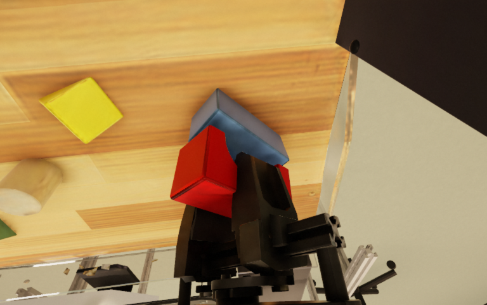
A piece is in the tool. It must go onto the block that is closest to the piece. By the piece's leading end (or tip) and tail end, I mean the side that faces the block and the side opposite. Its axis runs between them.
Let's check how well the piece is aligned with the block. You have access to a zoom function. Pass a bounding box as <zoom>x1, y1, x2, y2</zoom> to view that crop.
<zoom>100, 75, 330, 305</zoom>
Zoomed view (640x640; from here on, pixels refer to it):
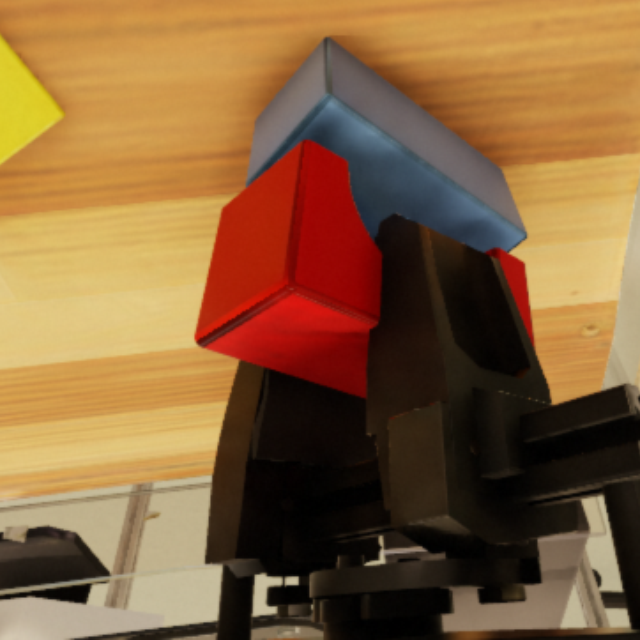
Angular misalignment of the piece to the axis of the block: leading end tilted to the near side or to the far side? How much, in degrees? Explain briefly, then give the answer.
If it were straight, the piece would be seen about 41° from end-on
It's seen about 56° from end-on
Its tail end leans 56 - 41 = 15° to the far side, so its leading end points to the near side
Answer: 15 degrees to the near side
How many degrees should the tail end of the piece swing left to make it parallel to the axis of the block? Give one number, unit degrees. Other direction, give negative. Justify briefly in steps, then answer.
Leading end at (382, 237)
10 mm back along its center line: (381, 278)
If it were straight, that would be at (386, 270)
The difference has a component of 6.6 px left
At about 4.99 px/mm, that's 6.6 / 4.99 = 1.3 mm
Its tail end leans asin(1.3 / 10) = 7° that way, so its leading end points right
Answer: -7
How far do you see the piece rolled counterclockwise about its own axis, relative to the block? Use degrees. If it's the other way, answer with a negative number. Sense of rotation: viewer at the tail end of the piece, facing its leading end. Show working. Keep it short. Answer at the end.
Across its leading end, its midline runs from (259, 175) to (478, 286)
Matched to the block, that would run from (259, 175) to (477, 286)
So it's rolled about 0°
Answer: 0
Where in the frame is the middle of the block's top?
(395, 215)
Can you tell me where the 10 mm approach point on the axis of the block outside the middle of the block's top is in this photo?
(400, 244)
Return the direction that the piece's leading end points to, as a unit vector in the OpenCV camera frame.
[0.01, -0.81, 0.58]
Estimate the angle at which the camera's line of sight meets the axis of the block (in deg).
39
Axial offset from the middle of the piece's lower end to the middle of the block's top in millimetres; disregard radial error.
8.4 mm
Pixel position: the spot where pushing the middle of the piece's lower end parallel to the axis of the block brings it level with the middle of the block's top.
(379, 212)
